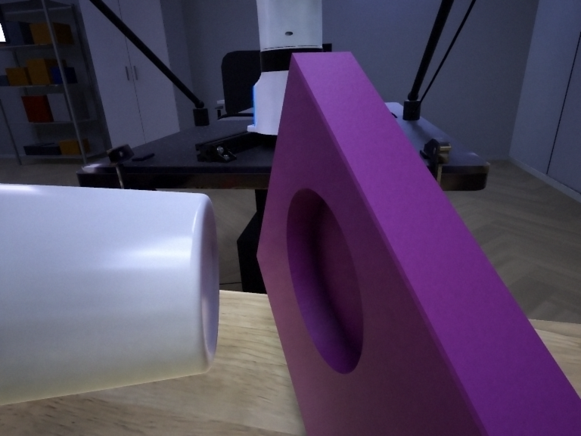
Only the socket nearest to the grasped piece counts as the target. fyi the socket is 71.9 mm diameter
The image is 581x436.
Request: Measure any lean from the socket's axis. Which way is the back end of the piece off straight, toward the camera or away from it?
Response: Away from the camera, by 10°.
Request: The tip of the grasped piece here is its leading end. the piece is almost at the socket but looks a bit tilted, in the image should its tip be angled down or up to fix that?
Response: its tip should be angled up.
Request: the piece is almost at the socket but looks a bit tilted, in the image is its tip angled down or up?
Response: its tip is angled down.
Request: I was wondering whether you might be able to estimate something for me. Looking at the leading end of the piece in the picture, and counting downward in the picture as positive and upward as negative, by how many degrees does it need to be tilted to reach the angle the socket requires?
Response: -10°
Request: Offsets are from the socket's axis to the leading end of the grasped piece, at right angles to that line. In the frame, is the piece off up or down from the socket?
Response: up
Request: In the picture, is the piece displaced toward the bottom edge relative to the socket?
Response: No
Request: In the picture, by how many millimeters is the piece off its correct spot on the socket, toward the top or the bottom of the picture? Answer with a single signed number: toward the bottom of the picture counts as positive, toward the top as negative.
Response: -8.3 mm
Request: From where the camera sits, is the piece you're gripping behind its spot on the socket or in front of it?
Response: Behind
